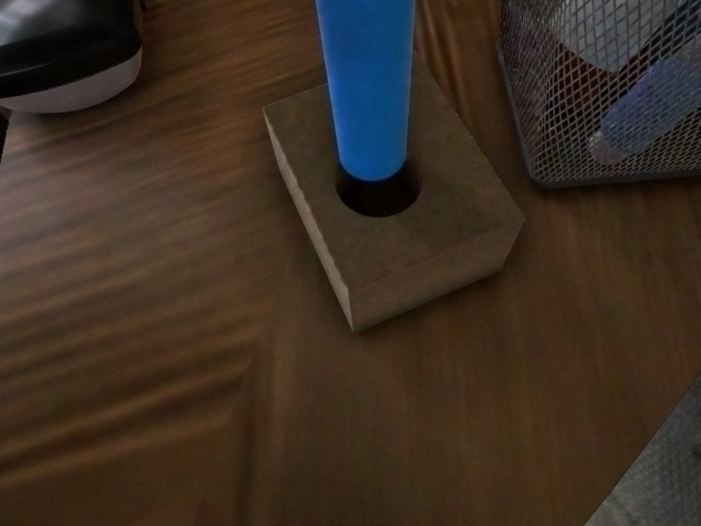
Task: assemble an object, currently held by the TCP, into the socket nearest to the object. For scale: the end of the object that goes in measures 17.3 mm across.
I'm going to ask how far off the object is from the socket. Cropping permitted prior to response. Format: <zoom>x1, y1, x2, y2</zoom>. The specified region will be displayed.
<zoom>180, 0, 530, 350</zoom>
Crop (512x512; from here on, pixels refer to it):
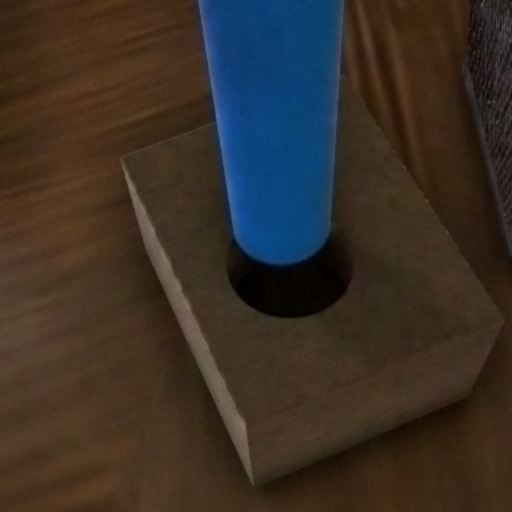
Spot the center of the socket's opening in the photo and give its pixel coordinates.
(290, 261)
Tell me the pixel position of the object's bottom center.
(281, 224)
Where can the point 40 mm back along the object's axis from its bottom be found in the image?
(273, 45)
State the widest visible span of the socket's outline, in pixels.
128 px
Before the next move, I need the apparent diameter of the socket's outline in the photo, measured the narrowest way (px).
108 px
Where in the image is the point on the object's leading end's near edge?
(281, 266)
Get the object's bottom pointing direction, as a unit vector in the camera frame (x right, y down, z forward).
[0.06, 0.41, 0.91]
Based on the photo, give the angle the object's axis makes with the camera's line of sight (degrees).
35°
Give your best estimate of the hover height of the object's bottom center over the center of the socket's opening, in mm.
4.1 mm
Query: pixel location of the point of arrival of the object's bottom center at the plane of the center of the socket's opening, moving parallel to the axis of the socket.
(281, 238)
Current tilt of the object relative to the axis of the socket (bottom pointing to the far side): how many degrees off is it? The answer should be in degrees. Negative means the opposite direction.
0
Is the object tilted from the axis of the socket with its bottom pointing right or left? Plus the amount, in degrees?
right, 1°
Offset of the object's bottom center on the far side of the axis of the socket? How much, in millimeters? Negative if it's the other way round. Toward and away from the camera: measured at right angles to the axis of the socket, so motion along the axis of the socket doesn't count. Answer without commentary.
5.1
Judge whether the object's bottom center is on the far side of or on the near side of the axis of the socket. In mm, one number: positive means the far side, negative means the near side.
5.1
